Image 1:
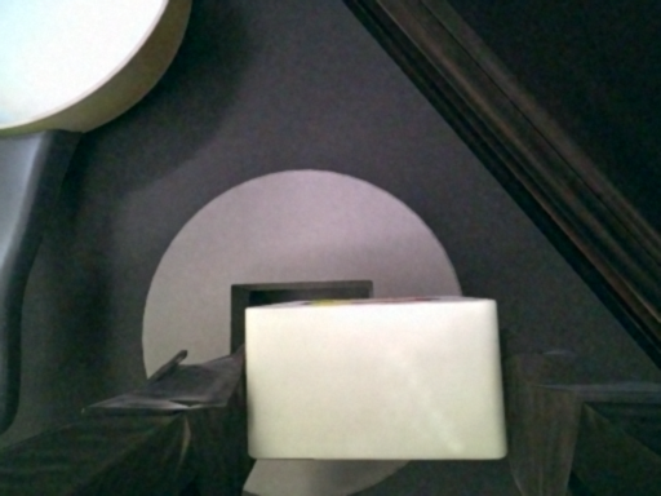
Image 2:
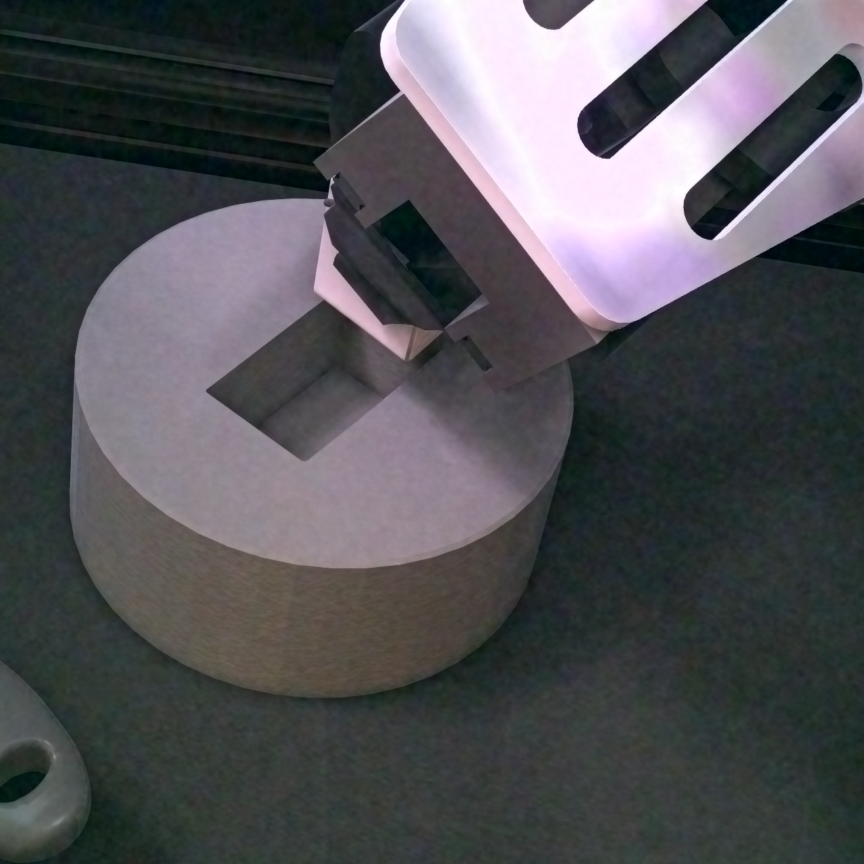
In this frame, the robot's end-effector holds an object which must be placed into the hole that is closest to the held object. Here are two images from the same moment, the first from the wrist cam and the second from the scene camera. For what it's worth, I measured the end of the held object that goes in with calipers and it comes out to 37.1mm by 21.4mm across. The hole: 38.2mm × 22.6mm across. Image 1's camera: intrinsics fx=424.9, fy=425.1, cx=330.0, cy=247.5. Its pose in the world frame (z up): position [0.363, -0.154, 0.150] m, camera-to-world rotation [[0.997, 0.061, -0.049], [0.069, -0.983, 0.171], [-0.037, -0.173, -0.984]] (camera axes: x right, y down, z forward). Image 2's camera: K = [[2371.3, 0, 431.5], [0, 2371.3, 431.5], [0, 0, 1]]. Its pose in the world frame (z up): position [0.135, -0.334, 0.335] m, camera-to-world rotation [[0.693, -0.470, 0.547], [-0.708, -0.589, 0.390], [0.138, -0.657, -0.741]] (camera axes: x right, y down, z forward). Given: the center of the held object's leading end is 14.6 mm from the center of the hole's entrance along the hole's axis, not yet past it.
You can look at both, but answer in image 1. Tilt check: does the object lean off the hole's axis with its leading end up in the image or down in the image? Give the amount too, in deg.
Up, 5°
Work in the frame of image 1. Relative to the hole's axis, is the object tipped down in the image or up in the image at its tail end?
Down
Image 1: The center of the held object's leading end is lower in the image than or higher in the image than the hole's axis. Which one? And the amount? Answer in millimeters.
Lower, 4 mm
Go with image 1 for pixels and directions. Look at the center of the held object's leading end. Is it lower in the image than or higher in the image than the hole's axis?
Lower
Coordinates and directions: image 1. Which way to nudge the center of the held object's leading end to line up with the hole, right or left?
Left
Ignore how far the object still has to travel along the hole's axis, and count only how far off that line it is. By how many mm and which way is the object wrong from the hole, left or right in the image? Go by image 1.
18 mm right
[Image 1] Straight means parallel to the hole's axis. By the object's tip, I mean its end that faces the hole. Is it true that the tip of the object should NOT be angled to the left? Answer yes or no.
no
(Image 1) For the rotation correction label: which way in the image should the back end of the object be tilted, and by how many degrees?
Right, 5°
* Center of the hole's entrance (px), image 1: [302, 324]
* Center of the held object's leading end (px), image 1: [375, 344]
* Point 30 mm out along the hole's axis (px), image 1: [286, 325]
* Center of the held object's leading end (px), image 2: [426, 272]
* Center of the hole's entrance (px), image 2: [327, 368]
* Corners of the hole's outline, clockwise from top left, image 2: [204, 390], [349, 280], [447, 347], [305, 463]
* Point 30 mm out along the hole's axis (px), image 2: [347, 243]
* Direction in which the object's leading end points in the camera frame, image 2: [-0.15, 0.56, 0.81]
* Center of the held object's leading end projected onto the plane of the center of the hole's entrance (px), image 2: [415, 330]
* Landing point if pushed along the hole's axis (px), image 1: [372, 341]
